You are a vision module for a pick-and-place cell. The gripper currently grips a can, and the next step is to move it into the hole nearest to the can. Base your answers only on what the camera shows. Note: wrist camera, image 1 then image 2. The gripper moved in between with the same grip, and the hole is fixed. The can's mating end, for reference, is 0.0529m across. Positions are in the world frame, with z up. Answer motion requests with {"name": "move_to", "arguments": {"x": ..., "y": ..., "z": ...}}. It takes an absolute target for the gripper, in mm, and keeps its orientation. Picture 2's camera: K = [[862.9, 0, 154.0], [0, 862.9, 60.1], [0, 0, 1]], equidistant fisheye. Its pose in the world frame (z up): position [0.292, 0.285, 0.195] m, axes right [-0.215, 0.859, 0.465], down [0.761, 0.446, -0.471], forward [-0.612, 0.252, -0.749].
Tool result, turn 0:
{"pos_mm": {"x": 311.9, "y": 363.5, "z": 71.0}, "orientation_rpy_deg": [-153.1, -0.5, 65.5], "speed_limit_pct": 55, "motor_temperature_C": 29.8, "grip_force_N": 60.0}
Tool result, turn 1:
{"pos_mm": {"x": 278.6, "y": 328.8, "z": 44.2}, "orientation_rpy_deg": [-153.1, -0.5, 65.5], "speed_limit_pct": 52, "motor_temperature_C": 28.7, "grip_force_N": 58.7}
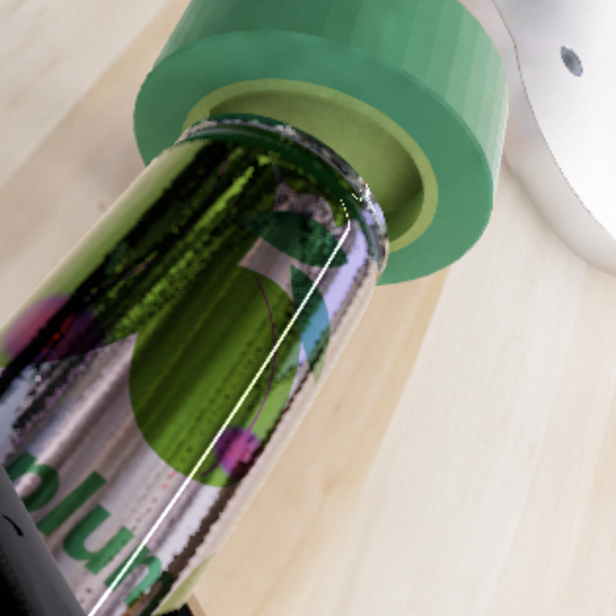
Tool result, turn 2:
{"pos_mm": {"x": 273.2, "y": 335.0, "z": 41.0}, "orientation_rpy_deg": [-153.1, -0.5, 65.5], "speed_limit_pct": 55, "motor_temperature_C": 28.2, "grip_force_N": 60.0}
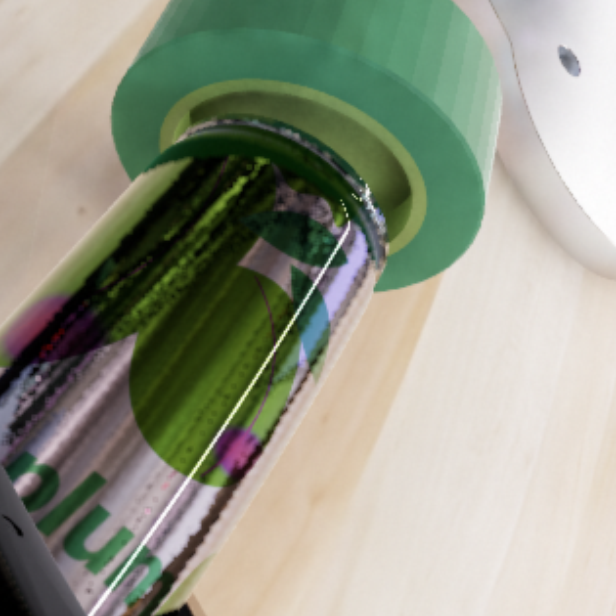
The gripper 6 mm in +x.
{"name": "move_to", "arguments": {"x": 279.2, "y": 335.0, "z": 41.0}}

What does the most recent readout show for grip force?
60.0 N
